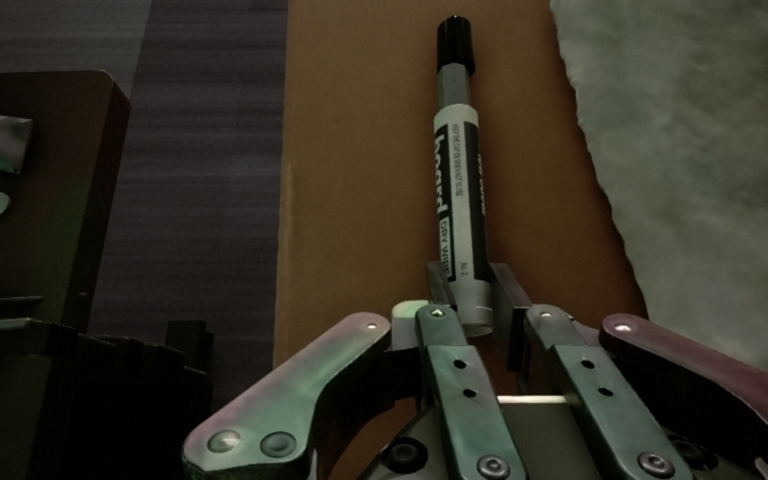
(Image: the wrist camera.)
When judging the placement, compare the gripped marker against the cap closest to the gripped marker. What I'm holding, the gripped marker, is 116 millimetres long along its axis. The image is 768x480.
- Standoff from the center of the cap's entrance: 3.3 mm
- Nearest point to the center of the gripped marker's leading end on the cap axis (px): [456, 76]

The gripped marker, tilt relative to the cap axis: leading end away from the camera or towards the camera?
Away
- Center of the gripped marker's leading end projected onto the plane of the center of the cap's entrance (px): [452, 67]
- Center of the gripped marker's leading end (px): [452, 73]
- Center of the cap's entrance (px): [456, 70]
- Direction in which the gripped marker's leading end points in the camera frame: [0.01, -0.91, 0.40]

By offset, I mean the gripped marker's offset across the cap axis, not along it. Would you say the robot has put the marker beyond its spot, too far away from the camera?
No

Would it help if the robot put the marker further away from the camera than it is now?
Yes

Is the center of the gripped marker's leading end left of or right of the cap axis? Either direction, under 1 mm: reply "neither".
Left
